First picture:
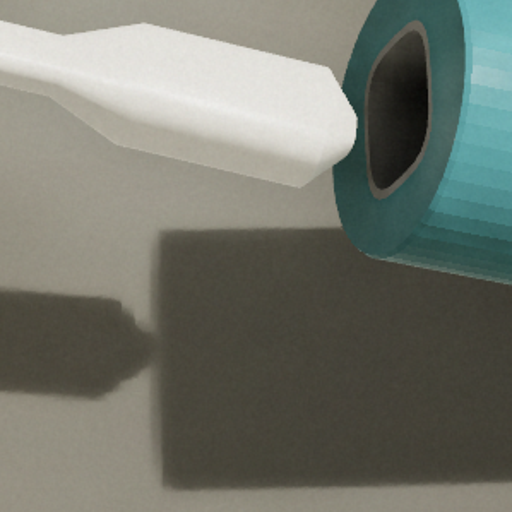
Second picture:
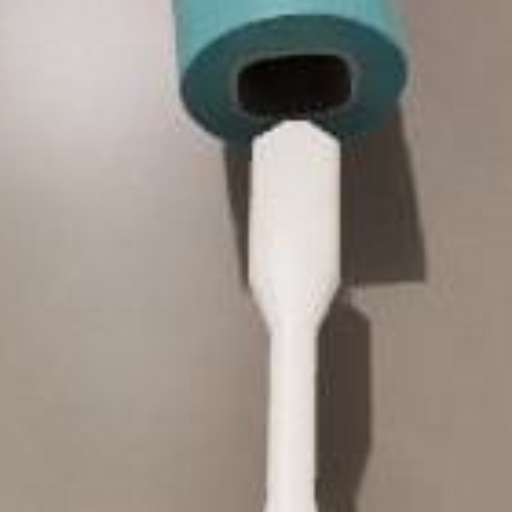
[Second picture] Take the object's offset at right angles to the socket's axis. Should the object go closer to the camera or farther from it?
Closer

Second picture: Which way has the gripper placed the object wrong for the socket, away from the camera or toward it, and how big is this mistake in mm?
Away from the camera, 7.1 mm.

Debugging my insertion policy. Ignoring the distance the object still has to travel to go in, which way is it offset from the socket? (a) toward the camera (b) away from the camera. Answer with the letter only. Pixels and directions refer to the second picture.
b

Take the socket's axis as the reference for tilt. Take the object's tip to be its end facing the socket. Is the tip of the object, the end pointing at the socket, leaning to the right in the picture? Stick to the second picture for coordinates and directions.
Yes

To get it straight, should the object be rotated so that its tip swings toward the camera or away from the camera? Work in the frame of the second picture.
Away from the camera

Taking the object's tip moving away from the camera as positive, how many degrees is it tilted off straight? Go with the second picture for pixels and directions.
-7°
